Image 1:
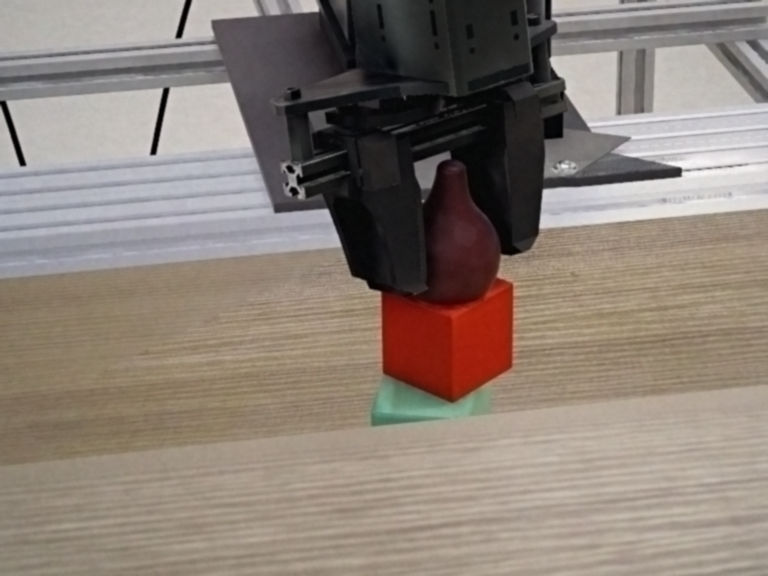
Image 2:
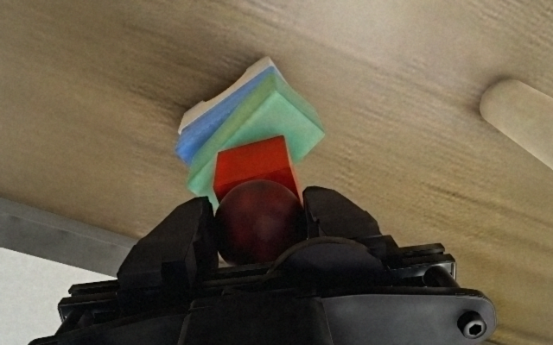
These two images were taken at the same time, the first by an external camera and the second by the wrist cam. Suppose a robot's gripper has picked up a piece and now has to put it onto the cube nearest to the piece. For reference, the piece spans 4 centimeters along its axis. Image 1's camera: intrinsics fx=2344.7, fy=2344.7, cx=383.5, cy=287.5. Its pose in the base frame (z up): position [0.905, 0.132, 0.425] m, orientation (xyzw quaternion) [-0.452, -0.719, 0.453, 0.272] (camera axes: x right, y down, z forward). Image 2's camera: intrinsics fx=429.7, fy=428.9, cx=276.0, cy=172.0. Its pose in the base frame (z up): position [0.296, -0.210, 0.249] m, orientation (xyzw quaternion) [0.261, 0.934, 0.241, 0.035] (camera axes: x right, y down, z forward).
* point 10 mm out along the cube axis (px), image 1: [446, 255]
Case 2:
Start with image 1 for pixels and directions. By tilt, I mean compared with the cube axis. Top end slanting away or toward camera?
toward
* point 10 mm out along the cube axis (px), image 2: [261, 224]
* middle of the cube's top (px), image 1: [446, 285]
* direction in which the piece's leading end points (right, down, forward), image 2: [-0.07, -0.55, 0.83]
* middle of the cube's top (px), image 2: [261, 209]
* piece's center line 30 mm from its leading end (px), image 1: [449, 192]
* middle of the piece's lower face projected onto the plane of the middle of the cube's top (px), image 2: [259, 208]
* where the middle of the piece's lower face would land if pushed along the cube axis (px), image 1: [444, 286]
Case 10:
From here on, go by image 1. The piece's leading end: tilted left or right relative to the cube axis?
left
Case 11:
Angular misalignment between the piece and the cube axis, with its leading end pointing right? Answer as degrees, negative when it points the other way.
-3
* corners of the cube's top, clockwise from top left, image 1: [377, 289], [440, 256], [514, 282], [453, 317]
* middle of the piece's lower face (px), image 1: [444, 281]
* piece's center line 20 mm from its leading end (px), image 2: [261, 249]
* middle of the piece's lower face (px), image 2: [259, 211]
